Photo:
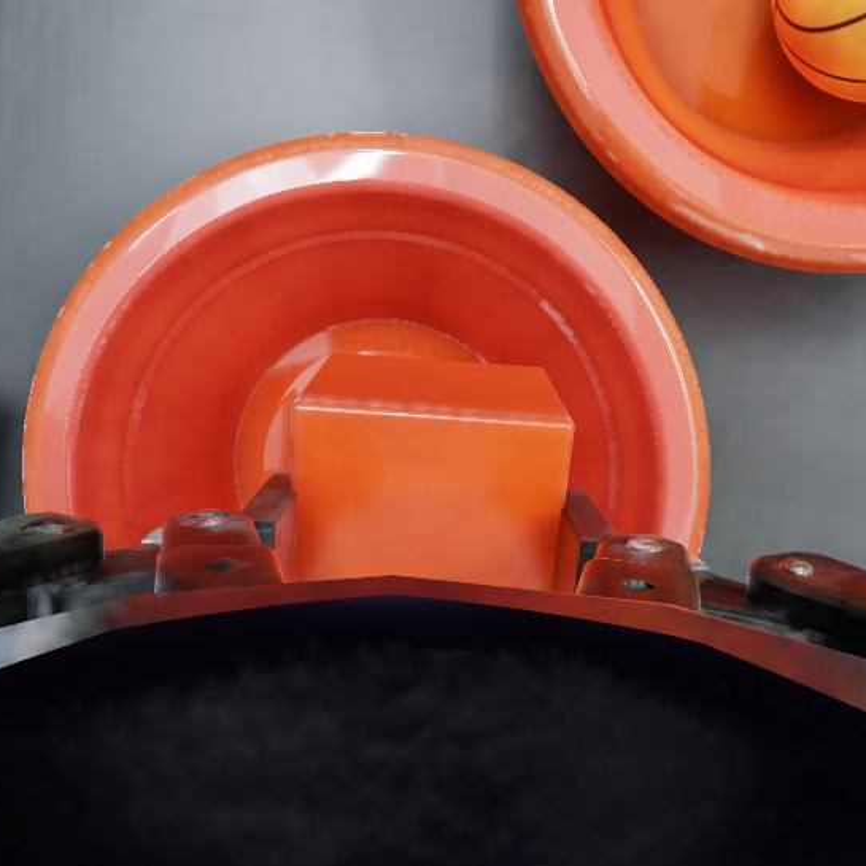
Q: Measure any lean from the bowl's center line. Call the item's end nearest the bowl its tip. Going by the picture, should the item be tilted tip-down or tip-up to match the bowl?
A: tip-down

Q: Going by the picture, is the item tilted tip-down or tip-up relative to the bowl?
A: tip-up

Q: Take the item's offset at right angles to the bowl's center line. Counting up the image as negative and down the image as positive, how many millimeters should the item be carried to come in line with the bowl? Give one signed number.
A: +11.2 mm

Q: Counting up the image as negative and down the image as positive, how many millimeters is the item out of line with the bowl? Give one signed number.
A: -11.2 mm

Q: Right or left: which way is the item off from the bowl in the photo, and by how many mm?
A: Right, 15.6 mm

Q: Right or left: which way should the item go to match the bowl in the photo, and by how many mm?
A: Left, 15.6 mm

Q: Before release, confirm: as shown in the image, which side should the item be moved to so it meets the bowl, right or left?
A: Left
